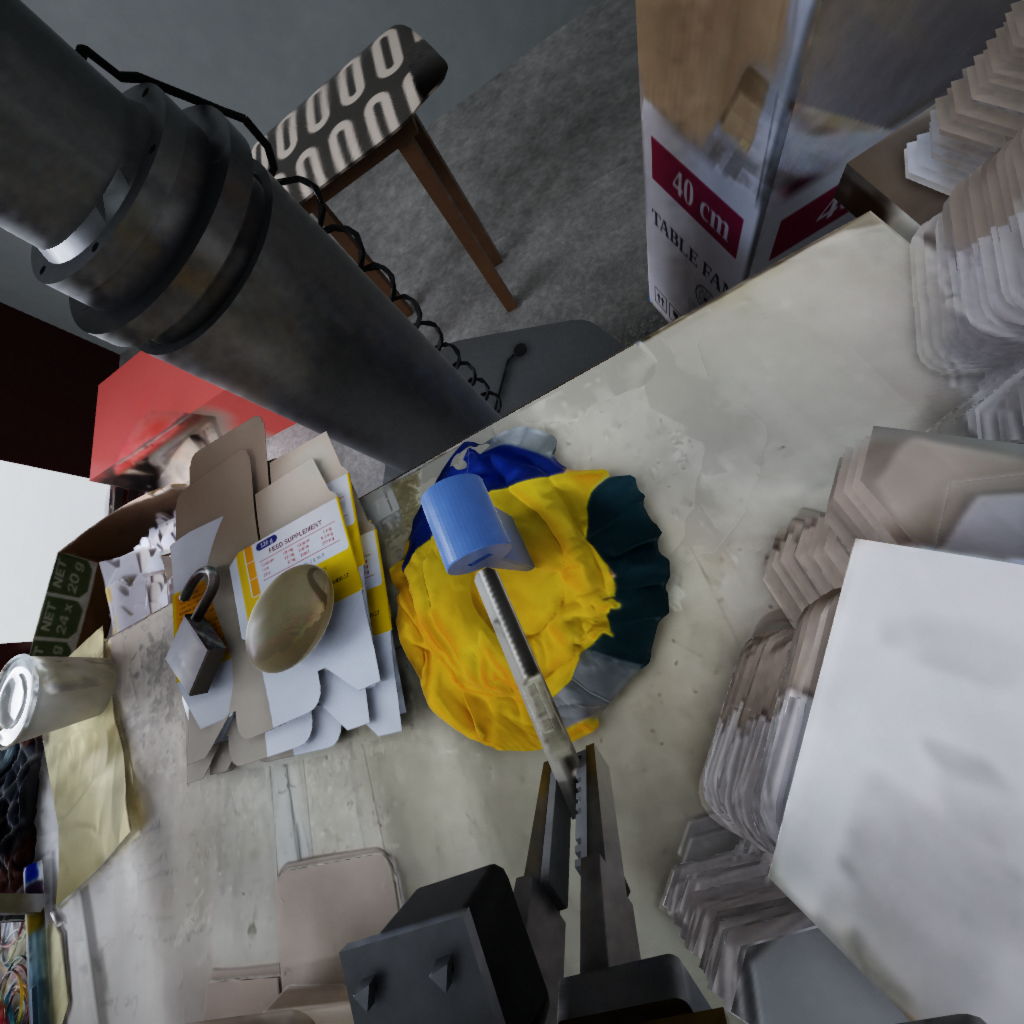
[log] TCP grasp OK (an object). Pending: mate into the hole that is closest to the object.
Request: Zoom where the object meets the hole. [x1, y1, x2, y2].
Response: [440, 530, 560, 650]
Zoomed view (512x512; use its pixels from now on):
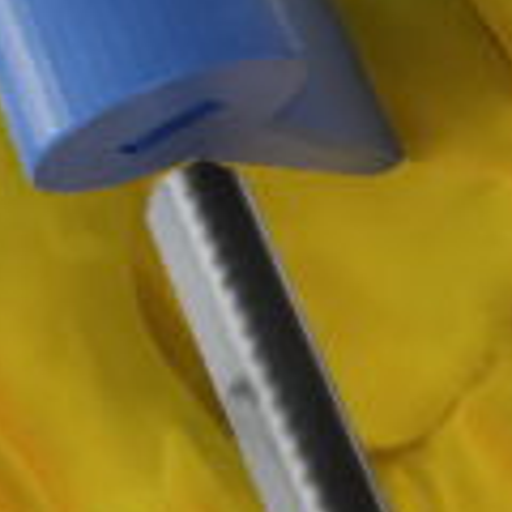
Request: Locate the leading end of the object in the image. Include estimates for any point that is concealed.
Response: (185, 171)
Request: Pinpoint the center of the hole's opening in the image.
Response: (171, 127)
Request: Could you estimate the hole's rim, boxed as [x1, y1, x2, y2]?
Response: [115, 99, 226, 154]
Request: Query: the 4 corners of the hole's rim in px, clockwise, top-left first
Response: (115, 151), (207, 99), (226, 104), (136, 154)
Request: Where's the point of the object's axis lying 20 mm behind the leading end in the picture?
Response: (260, 351)
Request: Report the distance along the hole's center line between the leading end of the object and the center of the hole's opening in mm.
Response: 2.8 mm
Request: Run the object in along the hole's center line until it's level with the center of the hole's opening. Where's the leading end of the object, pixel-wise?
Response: (175, 147)
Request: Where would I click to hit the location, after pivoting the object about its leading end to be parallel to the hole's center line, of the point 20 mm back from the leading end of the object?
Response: (258, 352)
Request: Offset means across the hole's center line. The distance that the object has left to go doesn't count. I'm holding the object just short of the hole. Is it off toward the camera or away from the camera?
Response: It's off away from the camera.
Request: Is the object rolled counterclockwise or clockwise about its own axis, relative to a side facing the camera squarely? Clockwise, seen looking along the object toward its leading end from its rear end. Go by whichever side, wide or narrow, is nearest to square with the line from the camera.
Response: Counterclockwise
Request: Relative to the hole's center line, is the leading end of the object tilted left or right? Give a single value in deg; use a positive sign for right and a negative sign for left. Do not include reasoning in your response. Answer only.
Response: -1
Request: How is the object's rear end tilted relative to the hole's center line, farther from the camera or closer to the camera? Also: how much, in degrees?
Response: 1° farther
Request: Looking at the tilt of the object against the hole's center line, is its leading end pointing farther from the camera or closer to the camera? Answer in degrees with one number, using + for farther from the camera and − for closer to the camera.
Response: -1
